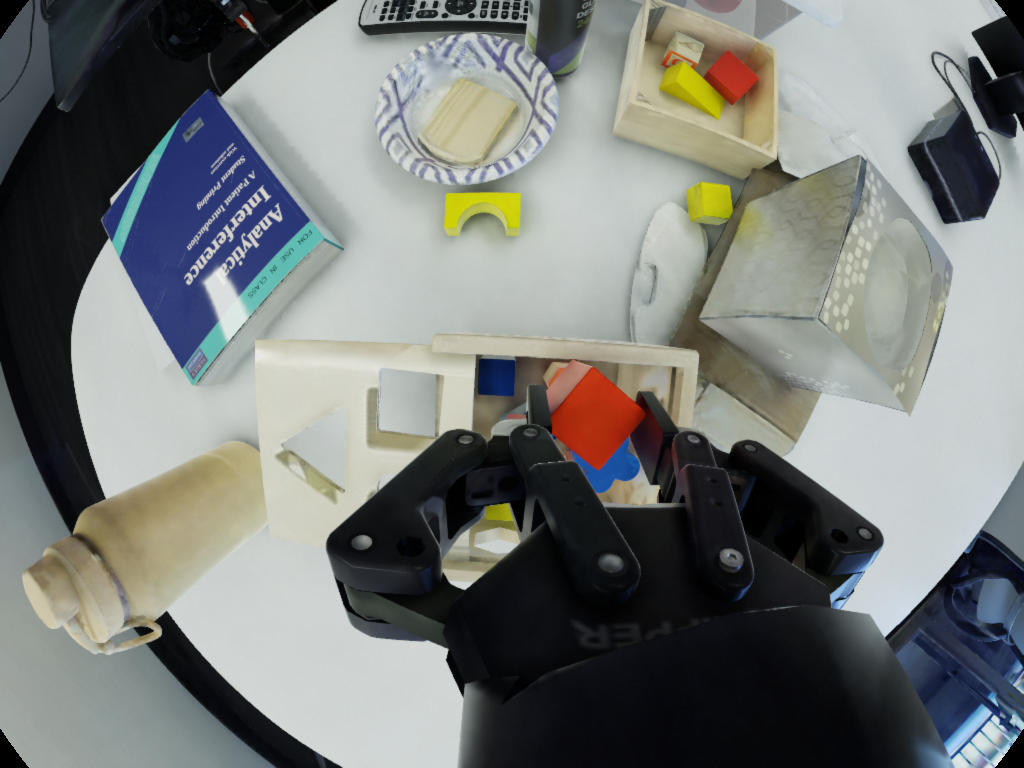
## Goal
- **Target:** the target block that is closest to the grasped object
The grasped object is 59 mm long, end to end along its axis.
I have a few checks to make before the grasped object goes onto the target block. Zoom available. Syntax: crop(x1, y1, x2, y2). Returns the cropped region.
crop(520, 320, 650, 450)
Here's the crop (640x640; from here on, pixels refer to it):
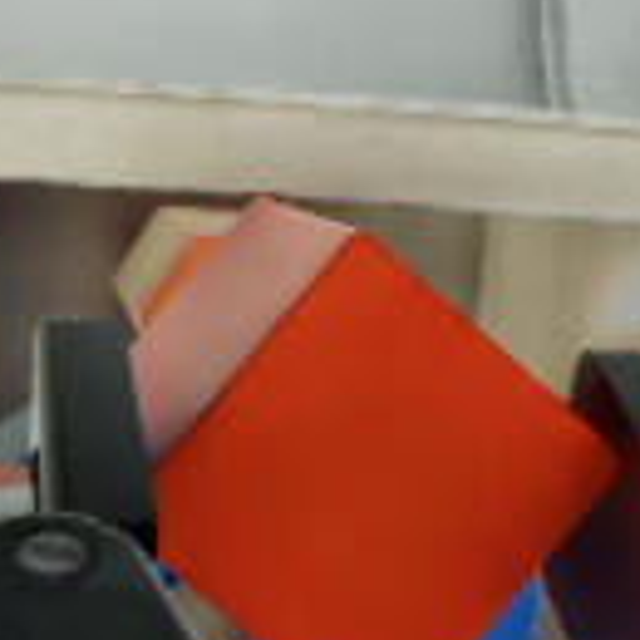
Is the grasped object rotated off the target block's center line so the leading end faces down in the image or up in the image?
down
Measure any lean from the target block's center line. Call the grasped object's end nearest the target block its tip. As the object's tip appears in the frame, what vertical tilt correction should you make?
Tip tilted up
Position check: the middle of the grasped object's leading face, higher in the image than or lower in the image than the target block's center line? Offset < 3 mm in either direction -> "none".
higher
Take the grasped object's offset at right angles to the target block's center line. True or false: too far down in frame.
False
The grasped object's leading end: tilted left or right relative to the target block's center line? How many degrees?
right, 0.2 deg
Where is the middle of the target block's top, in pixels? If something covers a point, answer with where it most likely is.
(238, 325)
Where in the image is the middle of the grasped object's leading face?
(274, 387)
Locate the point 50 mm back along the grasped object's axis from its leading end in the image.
(365, 472)
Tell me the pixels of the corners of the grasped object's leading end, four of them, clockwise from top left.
(260, 187), (468, 365), (287, 581), (76, 408)
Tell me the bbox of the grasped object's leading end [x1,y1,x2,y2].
[76, 187, 468, 581]
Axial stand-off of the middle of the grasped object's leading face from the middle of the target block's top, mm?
Hard to tell when looking along the axis: roughly 53 to 84 mm. A side view would help.
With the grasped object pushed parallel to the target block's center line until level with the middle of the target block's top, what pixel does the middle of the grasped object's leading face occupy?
(192, 297)
